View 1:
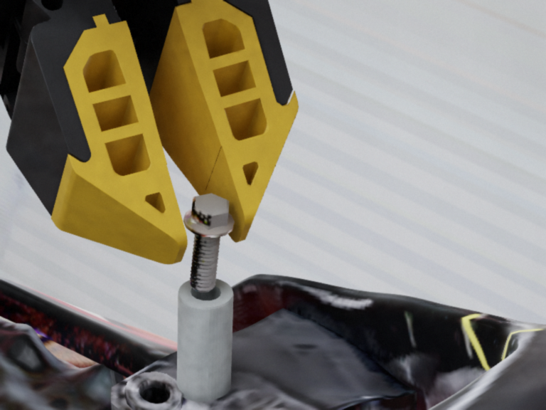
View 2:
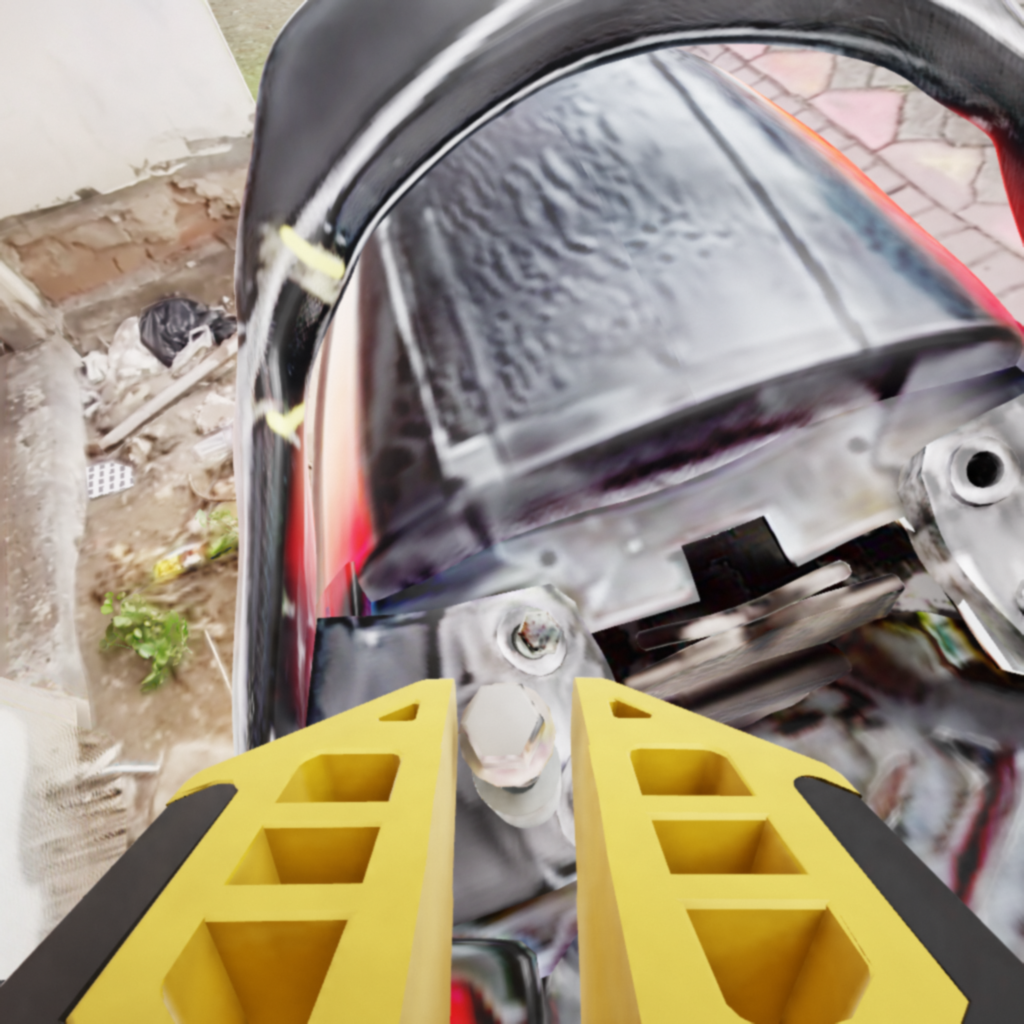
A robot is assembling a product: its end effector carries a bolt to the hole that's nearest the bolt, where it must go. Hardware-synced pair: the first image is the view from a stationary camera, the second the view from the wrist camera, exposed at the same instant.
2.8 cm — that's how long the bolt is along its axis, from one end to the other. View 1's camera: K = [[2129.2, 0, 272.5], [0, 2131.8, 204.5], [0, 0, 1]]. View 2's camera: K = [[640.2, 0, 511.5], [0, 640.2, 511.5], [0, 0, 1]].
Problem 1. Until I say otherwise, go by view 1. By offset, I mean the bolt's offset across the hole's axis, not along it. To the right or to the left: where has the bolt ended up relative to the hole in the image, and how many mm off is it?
To the left, 1.0 mm
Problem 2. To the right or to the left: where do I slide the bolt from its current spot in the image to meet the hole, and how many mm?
To the right, 1.0 mm
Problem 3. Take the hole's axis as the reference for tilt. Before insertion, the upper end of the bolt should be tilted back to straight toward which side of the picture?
Left
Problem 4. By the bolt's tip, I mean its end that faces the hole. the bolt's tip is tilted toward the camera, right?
no
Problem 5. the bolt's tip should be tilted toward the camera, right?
yes
